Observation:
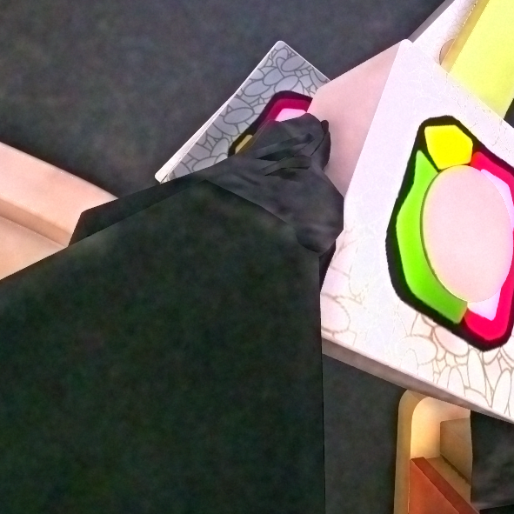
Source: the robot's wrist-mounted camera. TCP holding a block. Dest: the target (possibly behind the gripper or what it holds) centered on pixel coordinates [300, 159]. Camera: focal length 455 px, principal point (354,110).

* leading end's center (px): (361,233)
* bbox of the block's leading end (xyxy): [214, 86, 456, 390]
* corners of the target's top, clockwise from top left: (280,36), (411,143), (321,289), (162,178)
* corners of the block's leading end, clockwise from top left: (316,86), (456,185), (409,390), (214,307)
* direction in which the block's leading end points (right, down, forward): [-0.58, 0.26, 0.77]
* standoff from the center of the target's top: 19 mm
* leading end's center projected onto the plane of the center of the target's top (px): (325,225)
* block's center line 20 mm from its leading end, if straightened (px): (421,247)
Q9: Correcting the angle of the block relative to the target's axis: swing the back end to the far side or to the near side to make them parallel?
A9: near side
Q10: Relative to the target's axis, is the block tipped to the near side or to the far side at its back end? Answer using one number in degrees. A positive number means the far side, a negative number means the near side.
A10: 13
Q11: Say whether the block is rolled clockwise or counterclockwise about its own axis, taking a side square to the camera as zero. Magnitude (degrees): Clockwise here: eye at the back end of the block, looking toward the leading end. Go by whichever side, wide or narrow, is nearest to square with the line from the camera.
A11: clockwise, 28°
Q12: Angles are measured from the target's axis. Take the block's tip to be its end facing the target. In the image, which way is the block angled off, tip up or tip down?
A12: Tip down
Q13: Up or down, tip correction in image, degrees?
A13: Up 7°
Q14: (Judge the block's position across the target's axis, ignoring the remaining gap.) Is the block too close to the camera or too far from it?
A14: Too far
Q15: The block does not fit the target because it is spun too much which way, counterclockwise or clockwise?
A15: counterclockwise
